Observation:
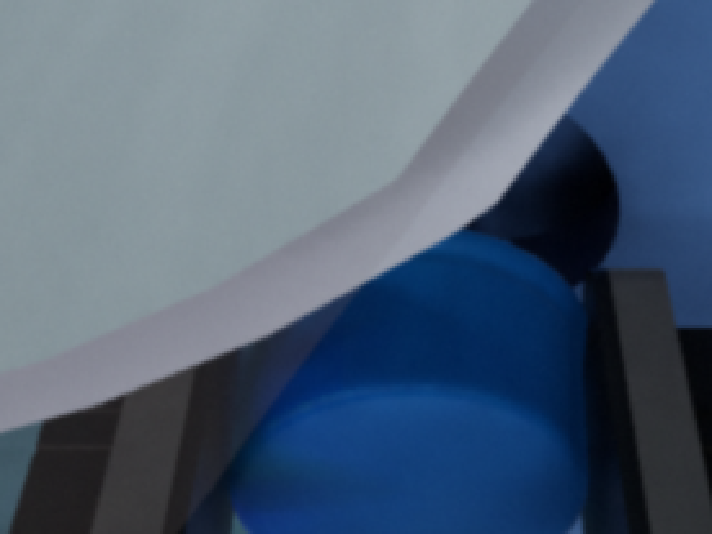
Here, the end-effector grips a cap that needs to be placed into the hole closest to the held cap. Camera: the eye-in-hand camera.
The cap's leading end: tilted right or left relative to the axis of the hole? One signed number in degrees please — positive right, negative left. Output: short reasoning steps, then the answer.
Leading end at (413, 338)
10 mm back along its center line: (411, 426)
If it were straight, that would be at (390, 425)
The difference has a component of 19.9 px right
At about 11.46 px/mm, that's 19.9 / 11.46 = 1.7 mm
Its back end leans asin(1.7 / 10) = 10° that way, so its leading end points left
Final answer: -10

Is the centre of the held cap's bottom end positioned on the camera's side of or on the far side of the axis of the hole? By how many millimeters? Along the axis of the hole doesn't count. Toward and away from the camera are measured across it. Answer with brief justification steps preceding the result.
Leading end at (413, 338), hole at (449, 194)
Gap along the axis ≈ 16.2 mm
Pushed straight in, it lands at (446, 214)
Its miss has a component of 19.6 px away from the camera
Scale that way ≈ 7.04 px/mm
Offset = 19.6 / 7.04 = 2.8 mm
Final answer: far side, 2.8 mm

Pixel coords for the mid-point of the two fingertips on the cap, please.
(411, 388)

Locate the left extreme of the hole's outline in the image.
(281, 151)

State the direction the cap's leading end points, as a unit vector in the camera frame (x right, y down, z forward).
[-0.04, -0.64, 0.77]
